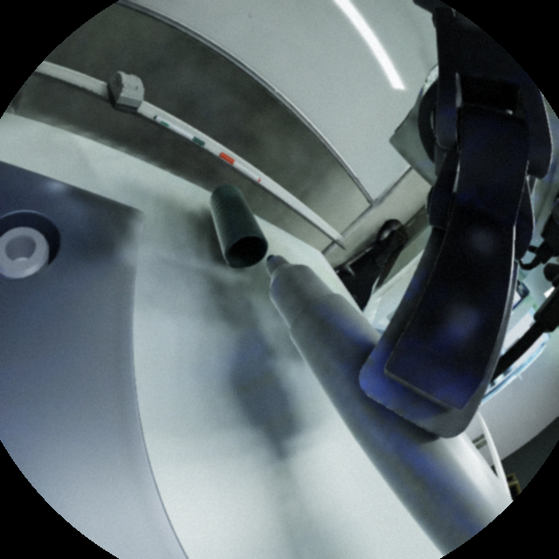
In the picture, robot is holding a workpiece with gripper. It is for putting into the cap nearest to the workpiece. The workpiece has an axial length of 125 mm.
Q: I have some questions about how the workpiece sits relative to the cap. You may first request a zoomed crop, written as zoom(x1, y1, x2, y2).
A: zoom(130, 160, 310, 340)
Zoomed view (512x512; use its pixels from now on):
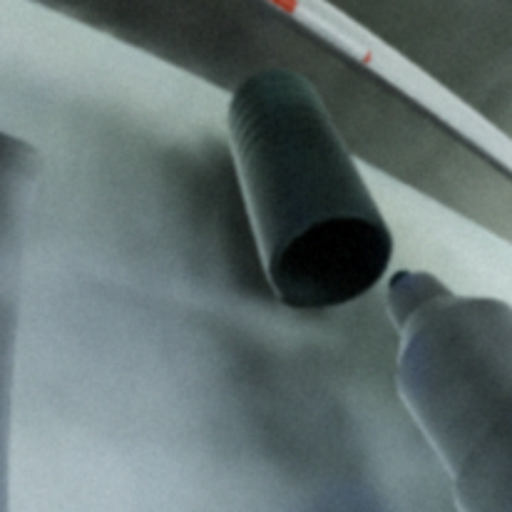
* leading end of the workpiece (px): [398, 278]
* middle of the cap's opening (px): [333, 263]
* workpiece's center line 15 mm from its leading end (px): [457, 352]
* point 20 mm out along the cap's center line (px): [382, 382]
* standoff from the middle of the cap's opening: 0.82 cm
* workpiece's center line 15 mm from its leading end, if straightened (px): [445, 373]

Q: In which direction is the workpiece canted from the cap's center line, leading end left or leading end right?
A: left

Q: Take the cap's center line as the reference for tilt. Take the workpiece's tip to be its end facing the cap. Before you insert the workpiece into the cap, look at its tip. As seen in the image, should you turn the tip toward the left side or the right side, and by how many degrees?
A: The right side, 7 degrees

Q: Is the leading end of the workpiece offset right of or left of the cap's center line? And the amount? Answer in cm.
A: 0.67 cm right

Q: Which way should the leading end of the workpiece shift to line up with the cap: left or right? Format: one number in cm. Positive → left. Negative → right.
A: 0.67

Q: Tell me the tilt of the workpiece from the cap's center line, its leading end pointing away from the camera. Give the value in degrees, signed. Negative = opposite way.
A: 9

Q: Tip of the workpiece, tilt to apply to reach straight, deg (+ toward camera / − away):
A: 9°

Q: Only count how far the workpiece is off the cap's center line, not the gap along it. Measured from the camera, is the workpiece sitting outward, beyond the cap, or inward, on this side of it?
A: Inward

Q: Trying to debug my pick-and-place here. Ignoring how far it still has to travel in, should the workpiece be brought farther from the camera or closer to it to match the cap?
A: Farther
